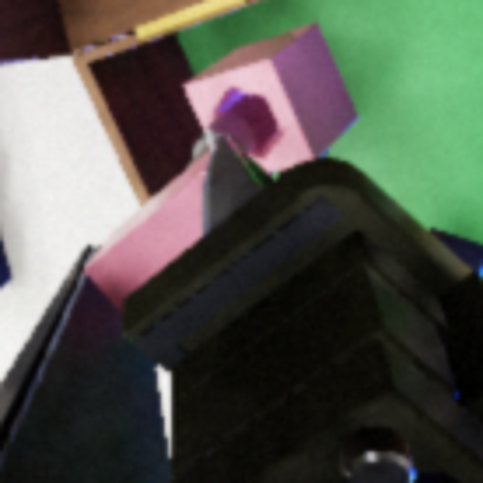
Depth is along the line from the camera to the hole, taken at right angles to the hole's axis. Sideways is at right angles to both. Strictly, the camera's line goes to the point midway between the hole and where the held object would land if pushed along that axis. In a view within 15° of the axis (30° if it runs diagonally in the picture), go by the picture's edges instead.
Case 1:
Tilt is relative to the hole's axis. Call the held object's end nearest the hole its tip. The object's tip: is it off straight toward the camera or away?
Away, by 20°.
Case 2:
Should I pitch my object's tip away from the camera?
No.
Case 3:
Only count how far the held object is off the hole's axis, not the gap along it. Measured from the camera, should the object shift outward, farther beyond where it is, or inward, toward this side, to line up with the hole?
Inward
